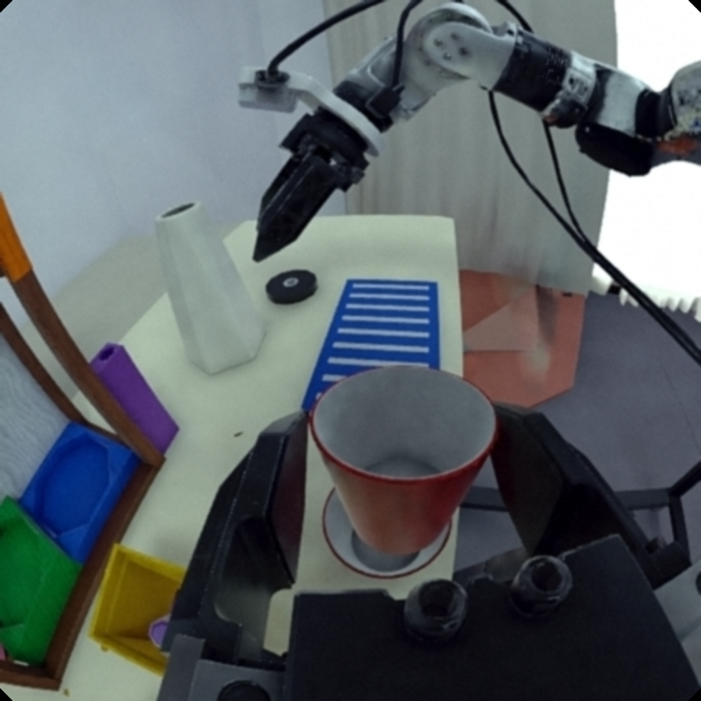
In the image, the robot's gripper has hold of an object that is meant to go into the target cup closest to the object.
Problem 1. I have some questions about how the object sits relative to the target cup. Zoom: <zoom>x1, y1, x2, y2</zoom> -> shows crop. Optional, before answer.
<zoom>220, 340, 560, 680</zoom>
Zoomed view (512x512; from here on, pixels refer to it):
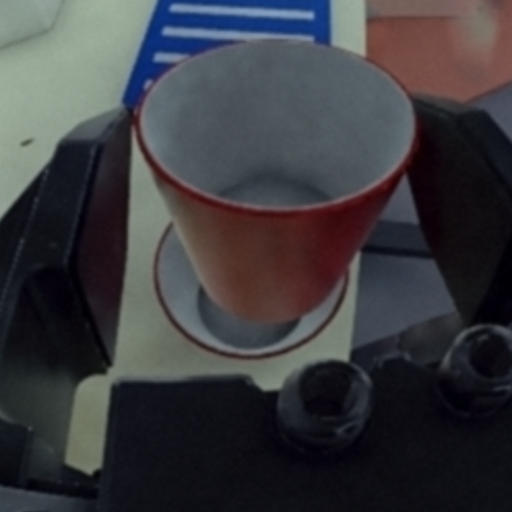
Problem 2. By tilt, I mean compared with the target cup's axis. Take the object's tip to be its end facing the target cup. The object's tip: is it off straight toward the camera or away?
Toward, by 16°.
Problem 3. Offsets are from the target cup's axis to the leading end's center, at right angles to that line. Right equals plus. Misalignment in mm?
4.7 mm
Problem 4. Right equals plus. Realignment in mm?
-4.7 mm
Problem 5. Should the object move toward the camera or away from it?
away
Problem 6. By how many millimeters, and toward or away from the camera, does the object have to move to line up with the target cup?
3.6 mm away from the camera.
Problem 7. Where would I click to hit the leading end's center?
(269, 264)
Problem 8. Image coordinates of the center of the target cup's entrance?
(251, 265)
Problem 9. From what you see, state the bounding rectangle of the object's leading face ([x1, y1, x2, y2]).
[198, 213, 340, 324]
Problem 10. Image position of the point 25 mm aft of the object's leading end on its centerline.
(274, 198)
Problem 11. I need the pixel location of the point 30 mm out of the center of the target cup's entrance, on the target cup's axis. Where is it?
(251, 221)
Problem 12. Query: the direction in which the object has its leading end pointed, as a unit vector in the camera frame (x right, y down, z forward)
[0.06, 0.90, 0.44]
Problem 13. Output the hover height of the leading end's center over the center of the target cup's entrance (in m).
0.0112
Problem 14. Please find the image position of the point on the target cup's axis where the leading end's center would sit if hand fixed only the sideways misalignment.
(251, 251)
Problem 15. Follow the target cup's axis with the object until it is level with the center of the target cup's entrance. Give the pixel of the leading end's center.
(268, 277)
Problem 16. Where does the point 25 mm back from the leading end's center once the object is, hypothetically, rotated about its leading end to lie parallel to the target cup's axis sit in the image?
(273, 225)
